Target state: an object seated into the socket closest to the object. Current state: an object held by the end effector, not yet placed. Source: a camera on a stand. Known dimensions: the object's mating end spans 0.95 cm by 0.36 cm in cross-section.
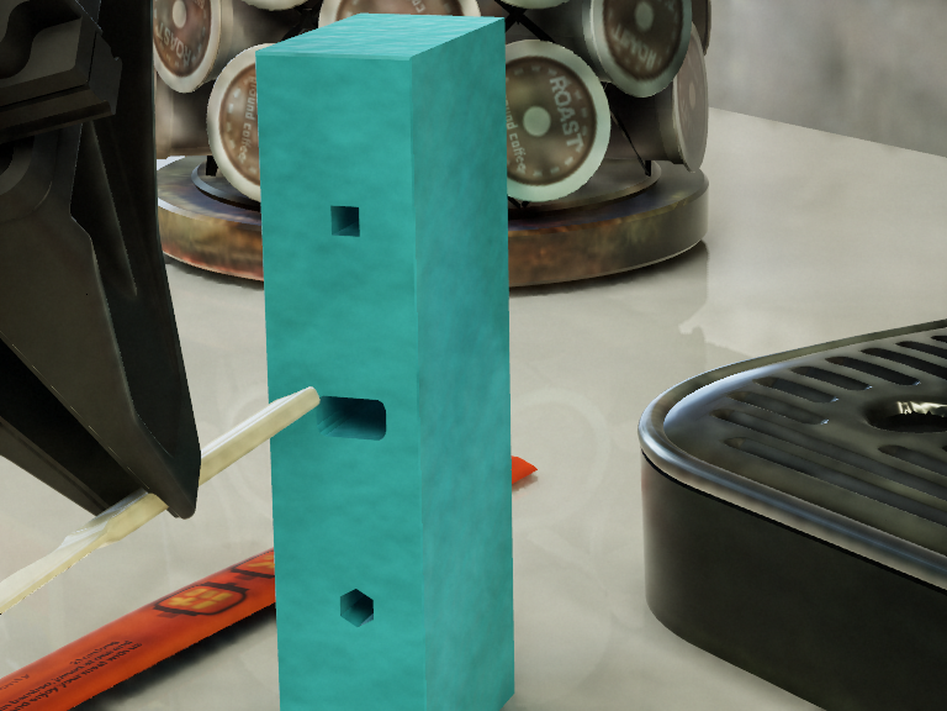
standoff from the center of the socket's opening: 10 mm
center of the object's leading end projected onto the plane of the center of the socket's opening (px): x=320, y=386
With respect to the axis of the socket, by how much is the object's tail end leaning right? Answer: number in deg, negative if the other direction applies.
0
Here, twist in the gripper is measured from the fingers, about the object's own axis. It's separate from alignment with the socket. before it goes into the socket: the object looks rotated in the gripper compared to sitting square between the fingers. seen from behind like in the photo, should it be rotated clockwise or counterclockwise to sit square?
clockwise
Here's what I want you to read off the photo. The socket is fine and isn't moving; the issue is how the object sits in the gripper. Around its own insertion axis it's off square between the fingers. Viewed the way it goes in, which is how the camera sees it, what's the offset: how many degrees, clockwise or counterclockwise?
9 degrees counterclockwise
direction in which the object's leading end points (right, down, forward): [0.33, -0.24, 0.91]
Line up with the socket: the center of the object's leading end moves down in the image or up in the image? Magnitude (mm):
5 mm down
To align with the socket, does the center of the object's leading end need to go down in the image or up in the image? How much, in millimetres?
5 mm down
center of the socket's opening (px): x=351, y=418
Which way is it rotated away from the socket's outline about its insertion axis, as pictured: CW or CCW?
CCW
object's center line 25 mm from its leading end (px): x=242, y=438
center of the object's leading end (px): x=299, y=400
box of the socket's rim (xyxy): [315, 395, 386, 440]
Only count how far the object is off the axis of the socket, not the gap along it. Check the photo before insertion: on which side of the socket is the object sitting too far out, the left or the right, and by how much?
The left, 6 mm
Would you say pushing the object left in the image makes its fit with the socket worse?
Yes
